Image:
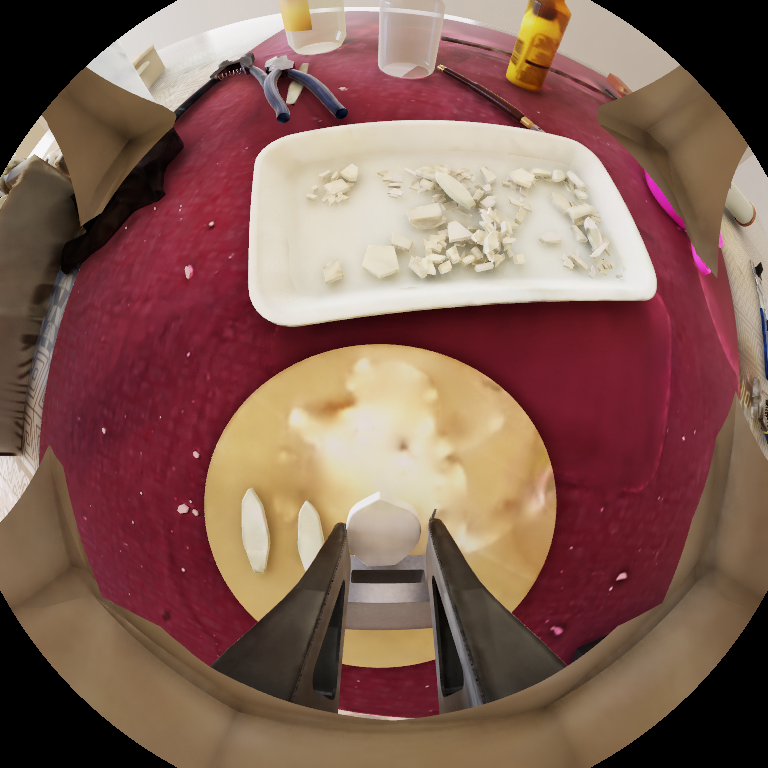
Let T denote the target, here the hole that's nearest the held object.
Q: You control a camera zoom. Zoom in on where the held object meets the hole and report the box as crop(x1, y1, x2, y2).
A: crop(290, 430, 470, 610)
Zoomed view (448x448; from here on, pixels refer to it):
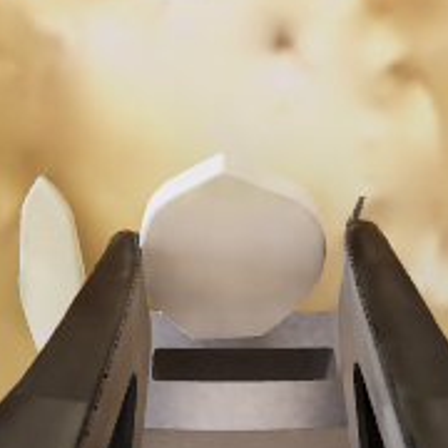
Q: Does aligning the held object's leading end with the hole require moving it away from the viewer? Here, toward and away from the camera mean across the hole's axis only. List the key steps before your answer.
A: Leading end at (225, 331), hole at (244, 364)
Gap along the axis ≈ 2.0 mm
Pushed straight in, it lands at (225, 337)
Its miss has a component of 25.8 px away from the viewer
Scale that way ≈ 5.18 px/mm
Offset = 25.8 / 5.18 = 5.0 mm
=> No
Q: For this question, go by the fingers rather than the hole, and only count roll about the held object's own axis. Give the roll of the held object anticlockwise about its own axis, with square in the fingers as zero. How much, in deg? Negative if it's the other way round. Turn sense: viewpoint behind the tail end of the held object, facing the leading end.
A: 3
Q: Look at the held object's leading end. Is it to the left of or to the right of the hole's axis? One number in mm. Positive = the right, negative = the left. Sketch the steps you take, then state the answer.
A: Leading end at (225, 331), hole at (244, 364)
Gap along the axis ≈ 2.0 mm
Pushed straight in, it lands at (225, 337)
Its miss has a component of 21.2 px to the left
Scale that way ≈ 6.34 px/mm
Offset = 21.2 / 6.34 = 3.3 mm
=> -3.3
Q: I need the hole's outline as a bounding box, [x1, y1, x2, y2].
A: [150, 345, 338, 380]
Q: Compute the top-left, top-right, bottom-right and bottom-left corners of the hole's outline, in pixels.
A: (153, 346), (333, 345), (338, 379), (150, 380)
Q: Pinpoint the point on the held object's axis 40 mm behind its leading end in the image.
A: (233, 168)
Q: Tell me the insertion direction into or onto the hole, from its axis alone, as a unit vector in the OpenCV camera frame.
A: [-0.03, 0.91, 0.42]
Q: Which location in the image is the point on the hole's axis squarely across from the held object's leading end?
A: (245, 359)
